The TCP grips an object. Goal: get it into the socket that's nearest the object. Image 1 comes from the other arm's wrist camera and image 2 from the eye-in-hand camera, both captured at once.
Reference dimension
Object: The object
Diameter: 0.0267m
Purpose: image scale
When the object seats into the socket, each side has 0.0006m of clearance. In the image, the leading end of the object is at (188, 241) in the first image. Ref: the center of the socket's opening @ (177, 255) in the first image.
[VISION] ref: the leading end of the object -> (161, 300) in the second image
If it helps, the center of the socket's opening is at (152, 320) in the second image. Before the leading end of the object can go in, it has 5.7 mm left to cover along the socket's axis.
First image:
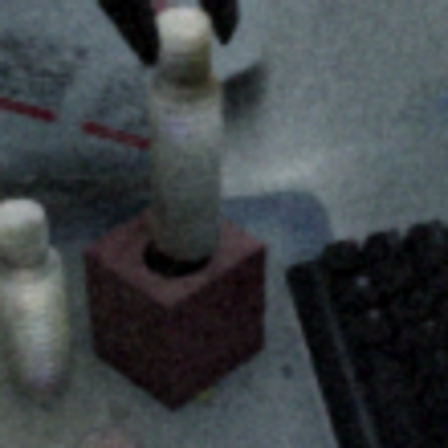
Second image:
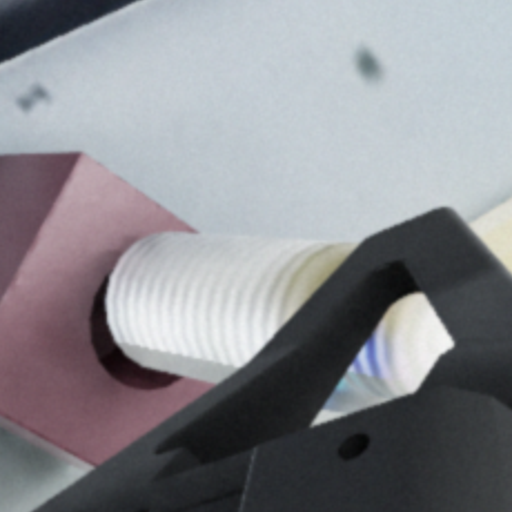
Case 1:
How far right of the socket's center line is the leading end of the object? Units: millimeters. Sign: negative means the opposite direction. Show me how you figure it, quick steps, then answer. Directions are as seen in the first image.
Leading end at (188, 241), socket at (177, 255)
Gap along the axis ≈ 5.7 mm
Pushed straight in, it lands at (189, 254)
Its miss has a component of 12.0 px right
Scale that way ≈ 2.46 px/mm
Offset = 12.0 / 2.46 = 4.9 mm
Answer: 4.9
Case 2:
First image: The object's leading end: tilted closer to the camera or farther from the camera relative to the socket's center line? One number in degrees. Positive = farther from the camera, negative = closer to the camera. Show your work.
If it were straight, the object would be seen about 56° from end-on
It's seen about 55° from end-on
Its rear end leans 56 - 55 = 1° closer to the camera, so its leading end points farther from the camera
Answer: 1
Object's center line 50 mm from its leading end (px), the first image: (184, 111)
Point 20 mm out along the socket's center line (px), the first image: (175, 206)
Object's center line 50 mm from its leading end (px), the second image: (318, 323)
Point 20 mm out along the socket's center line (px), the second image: (204, 331)
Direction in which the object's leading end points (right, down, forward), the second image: [-0.51, -0.02, 0.86]
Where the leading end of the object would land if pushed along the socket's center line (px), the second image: (146, 297)
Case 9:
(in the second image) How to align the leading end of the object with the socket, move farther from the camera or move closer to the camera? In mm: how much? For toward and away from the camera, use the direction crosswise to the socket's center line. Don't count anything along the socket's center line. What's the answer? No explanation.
Farther, 2.2 mm
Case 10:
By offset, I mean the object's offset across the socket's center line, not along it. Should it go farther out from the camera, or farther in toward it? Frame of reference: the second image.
Farther out from the camera, 2.2 mm.
